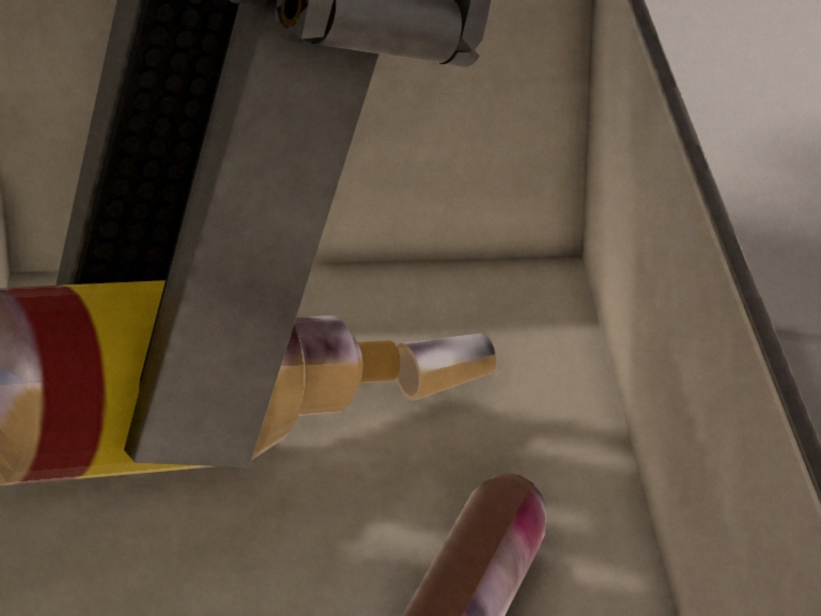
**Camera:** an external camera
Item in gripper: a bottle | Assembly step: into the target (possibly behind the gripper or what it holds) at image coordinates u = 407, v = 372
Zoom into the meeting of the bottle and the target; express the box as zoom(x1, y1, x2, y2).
zoom(240, 260, 450, 470)
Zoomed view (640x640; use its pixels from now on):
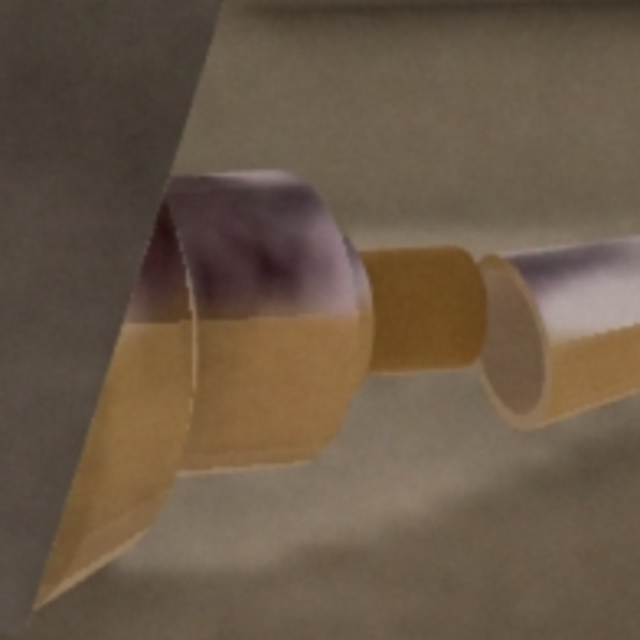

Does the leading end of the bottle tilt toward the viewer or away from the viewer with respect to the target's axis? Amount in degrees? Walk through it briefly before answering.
If it were straight, the bottle would be seen about 65° from end-on
It's seen about 60° from end-on
Its tail end leans 65 - 60 = 5° toward the viewer, so its leading end points away from the viewer
=> Away, 5°

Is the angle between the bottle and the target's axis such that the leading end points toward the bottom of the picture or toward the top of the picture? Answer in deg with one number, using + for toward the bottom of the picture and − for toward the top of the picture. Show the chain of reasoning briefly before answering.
Leading end at (456, 307)
20 mm back along its center line: (161, 327)
If it were straight, that would be at (154, 378)
The difference has a component of 47.5 px toward the top of the picture
At about 17.13 px/mm, that's 47.5 / 17.13 = 2.8 mm
Its tail end leans asin(2.8 / 20) = 8° that way, so its leading end points toward the bottom of the picture
=> 8

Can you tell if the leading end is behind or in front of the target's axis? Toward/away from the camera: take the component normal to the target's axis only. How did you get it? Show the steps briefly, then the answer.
Leading end at (456, 307), target at (509, 342)
Gap along the axis ≈ 0.8 mm
Pushed straight in, it lands at (468, 304)
Its miss has a component of 30.8 px away from the viewer
Scale that way ≈ 7.11 px/mm
Offset = 30.8 / 7.11 = 4.3 mm
=> Behind

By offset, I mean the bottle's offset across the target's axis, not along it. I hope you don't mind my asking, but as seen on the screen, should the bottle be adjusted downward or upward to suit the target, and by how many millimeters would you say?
Downward, 2.7 mm
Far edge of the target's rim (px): (478, 349)
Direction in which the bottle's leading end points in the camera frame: [0.86, -0.05, 0.51]
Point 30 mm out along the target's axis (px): (48, 451)
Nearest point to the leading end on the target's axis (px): (497, 345)
